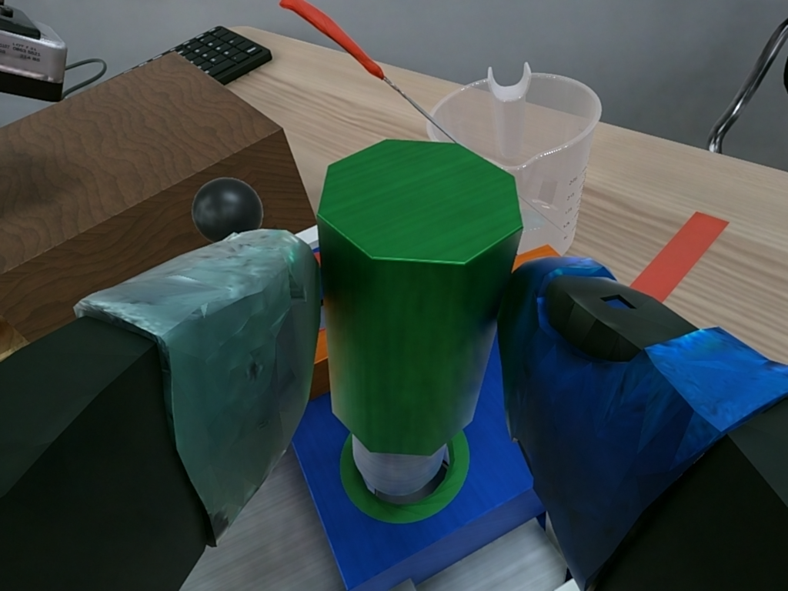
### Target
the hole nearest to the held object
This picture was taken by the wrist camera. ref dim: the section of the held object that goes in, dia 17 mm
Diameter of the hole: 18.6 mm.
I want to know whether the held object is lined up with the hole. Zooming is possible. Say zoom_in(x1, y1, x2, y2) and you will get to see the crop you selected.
zoom_in(120, 121, 590, 591)
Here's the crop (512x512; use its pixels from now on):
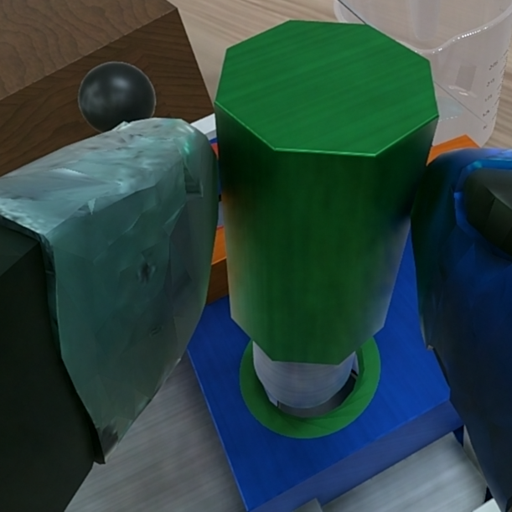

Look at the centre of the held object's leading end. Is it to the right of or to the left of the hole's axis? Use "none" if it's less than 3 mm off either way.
none

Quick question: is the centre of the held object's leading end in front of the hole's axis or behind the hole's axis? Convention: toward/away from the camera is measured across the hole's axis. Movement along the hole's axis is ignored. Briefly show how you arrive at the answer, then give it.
Leading end at (301,369), hole at (308,366)
Gap along the axis ≈ 6.1 mm
Pushed straight in, it lands at (307,384)
Its miss has a component of 16.8 px toward the viewer
Scale that way ≈ 4.92 px/mm
Offset = 16.8 / 4.92 = 3.4 mm
=> In front

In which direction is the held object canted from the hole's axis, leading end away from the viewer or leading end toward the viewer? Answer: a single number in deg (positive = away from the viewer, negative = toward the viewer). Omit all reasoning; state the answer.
4
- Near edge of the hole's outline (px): (326,414)
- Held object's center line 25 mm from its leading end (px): (308,290)
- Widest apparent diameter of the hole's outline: 105 px
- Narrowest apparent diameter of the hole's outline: 95 px
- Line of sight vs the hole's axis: 29 degrees
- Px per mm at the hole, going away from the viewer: 4.8
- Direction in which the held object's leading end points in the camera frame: [-0.04, 0.68, 0.73]
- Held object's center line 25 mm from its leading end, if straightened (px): (272,291)
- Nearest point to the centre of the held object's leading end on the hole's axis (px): (303,350)
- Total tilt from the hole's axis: 13 degrees
